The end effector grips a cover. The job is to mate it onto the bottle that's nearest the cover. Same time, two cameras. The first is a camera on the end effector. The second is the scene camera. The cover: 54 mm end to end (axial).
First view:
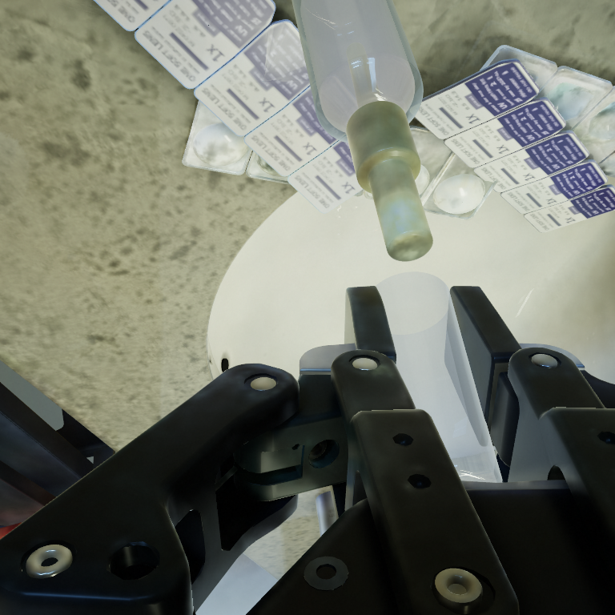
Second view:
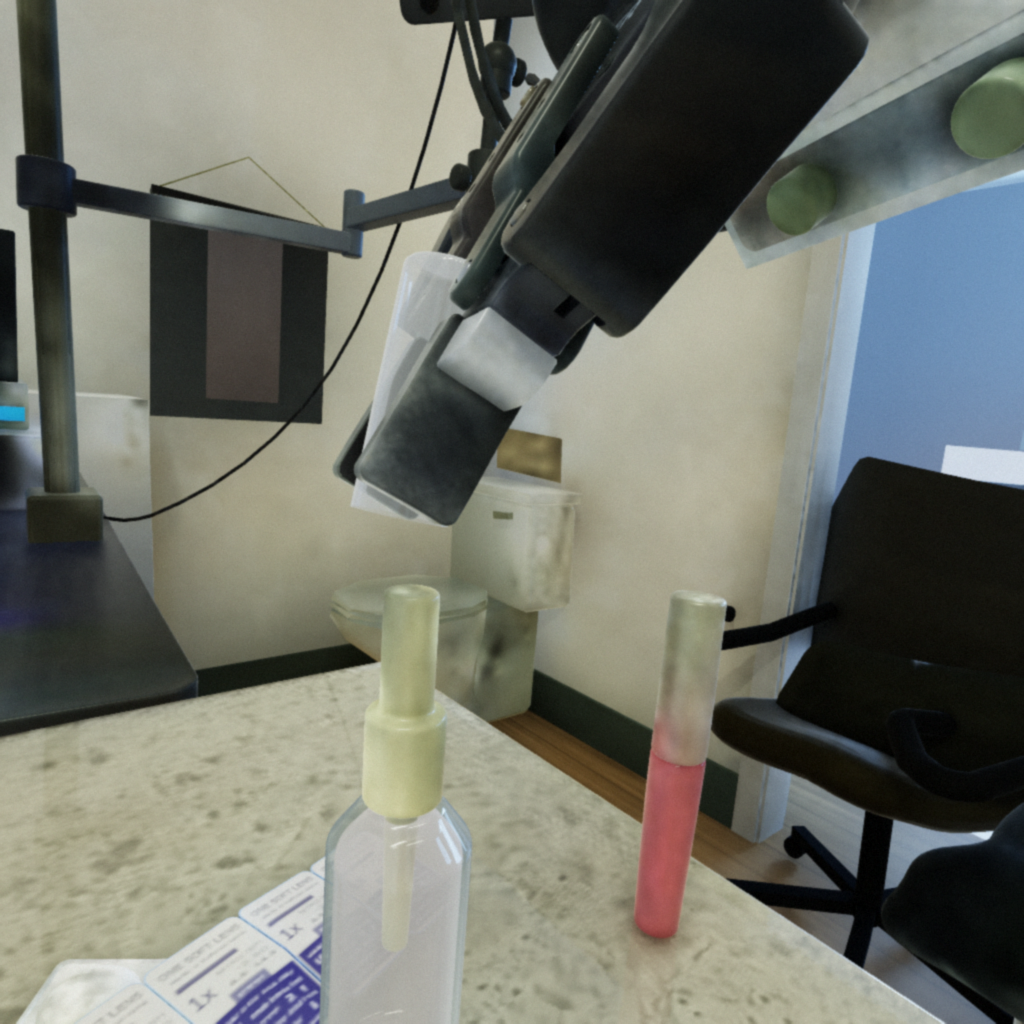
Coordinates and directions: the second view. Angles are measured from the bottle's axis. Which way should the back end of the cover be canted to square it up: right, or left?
It should be canted left.
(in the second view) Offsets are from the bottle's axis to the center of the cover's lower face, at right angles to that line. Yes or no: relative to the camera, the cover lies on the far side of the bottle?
Yes
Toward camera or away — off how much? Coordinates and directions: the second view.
2.9 mm away from the camera.
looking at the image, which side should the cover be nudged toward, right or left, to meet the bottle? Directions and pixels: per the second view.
right
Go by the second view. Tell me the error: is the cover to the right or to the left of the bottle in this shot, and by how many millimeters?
To the left, 3.6 millimeters
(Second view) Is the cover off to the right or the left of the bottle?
It's off to the left.
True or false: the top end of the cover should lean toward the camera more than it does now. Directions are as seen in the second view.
True
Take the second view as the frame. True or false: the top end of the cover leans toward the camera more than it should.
False
